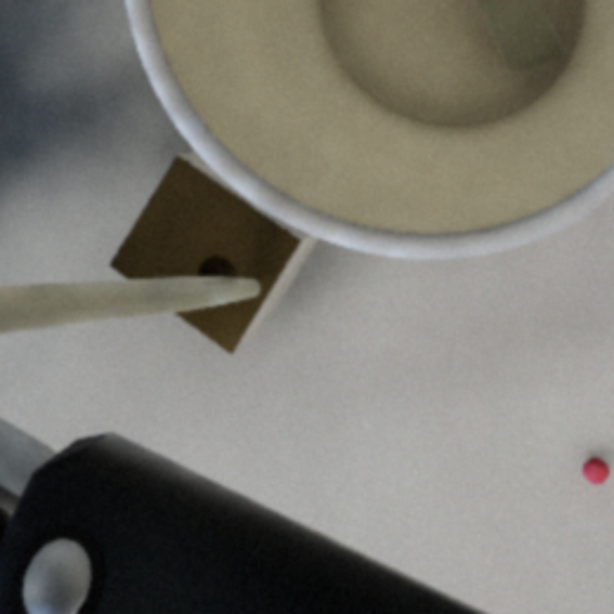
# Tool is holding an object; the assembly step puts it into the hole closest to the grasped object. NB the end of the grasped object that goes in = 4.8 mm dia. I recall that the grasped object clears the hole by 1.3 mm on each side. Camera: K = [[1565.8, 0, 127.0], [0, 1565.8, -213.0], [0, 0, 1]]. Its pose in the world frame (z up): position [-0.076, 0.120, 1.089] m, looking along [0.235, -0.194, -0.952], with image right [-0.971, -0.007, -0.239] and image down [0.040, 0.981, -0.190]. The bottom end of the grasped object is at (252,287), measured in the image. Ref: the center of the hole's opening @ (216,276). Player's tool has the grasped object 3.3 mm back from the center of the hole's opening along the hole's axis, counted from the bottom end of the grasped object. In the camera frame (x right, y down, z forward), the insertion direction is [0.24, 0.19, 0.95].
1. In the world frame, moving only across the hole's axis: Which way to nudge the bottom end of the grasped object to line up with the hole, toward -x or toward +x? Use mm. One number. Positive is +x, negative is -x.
7.4

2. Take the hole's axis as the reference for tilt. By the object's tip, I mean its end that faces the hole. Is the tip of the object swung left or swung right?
It's swung right.

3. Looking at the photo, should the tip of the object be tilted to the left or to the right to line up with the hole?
To the left.

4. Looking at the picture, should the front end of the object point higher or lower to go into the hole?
higher

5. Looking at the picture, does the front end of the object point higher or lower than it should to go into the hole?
lower

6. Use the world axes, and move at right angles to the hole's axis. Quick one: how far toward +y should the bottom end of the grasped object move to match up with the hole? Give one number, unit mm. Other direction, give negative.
-1.5

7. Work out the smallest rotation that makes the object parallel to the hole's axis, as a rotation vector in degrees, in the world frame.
[-5, -3, 0]

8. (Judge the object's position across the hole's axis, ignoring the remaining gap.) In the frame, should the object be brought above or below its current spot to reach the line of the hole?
Above

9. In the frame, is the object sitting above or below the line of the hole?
Below

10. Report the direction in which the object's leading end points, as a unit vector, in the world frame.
[-0.06, 0.09, -0.99]
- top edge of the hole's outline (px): (216,255)
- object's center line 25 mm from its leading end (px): (220,290)
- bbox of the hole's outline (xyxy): [197, 255, 236, 296]
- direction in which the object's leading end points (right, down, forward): [0.30, 0.27, 0.92]
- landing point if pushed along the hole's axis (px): (255,285)
